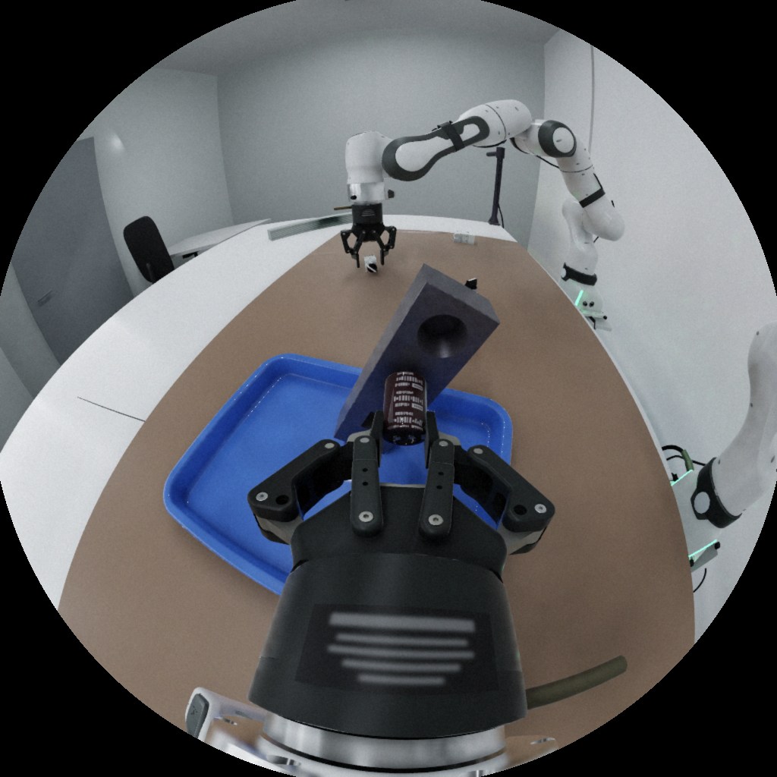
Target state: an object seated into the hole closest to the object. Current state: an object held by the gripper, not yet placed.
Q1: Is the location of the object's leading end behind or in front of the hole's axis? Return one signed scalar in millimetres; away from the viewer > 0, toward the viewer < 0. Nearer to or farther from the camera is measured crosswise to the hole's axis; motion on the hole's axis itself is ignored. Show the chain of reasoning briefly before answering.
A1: Leading end at x=405, y=382, hole at x=405, y=387
Gap along the axis ≈ 6.4 mm
Pushed straight in, it lands at x=406, y=376
Its miss has a component of 10.4 px toward the viewer
Scale that way ≈ 0.96 px/mm
Offset = 10.4 / 0.96 = 10.8 mm
Final answer: -10.8
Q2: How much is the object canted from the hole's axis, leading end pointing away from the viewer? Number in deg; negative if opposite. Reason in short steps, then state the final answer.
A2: If it were straight, the object would be seen about 43° from end-on
It's seen about 55° from end-on
Its rear end leans 55 - 43 = 12° away from the viewer, so its leading end points toward the viewer
Final answer: -12
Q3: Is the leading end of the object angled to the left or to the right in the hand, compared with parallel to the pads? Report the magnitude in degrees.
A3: Left, 1°
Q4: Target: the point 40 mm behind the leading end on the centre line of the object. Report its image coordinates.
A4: x=404, y=432
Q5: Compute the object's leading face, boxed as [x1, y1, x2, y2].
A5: [385, 370, 426, 393]
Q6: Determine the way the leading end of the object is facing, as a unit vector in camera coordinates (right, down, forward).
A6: [0.06, -0.83, 0.55]
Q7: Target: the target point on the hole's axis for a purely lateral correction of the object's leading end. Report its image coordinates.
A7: x=405, y=392
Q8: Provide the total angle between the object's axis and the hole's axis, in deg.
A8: 12°
